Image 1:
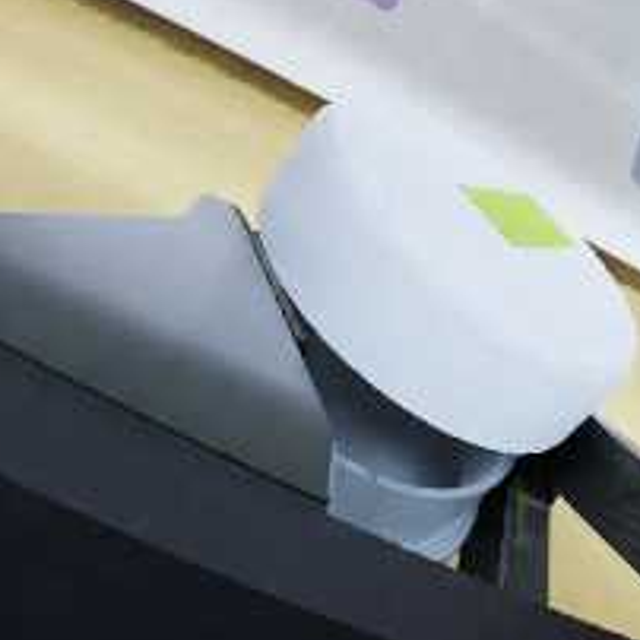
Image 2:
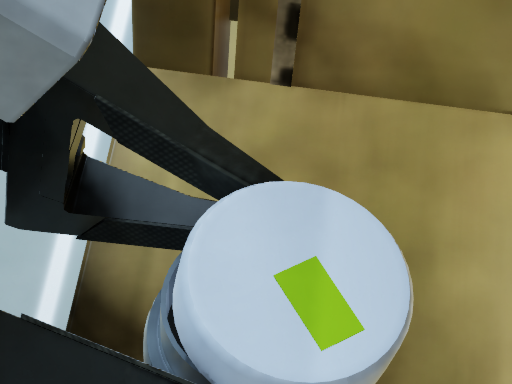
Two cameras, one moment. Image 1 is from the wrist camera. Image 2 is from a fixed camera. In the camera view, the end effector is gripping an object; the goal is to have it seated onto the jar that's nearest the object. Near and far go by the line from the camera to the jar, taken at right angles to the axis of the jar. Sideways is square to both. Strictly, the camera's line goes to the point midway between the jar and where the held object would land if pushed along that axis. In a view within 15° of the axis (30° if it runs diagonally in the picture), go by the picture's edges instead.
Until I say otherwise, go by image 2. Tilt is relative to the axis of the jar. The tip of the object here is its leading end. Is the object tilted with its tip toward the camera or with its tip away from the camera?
It's tilted 3° with its tip away from the camera.
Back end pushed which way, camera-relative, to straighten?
Away from the camera.
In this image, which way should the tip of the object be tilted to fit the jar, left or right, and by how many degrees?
Right, 7 degrees
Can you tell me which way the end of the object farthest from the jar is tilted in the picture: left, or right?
Right
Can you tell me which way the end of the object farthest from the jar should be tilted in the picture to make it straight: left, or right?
Left
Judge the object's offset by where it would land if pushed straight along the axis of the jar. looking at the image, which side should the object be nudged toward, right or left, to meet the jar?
left
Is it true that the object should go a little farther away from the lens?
Yes
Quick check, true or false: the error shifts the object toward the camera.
True
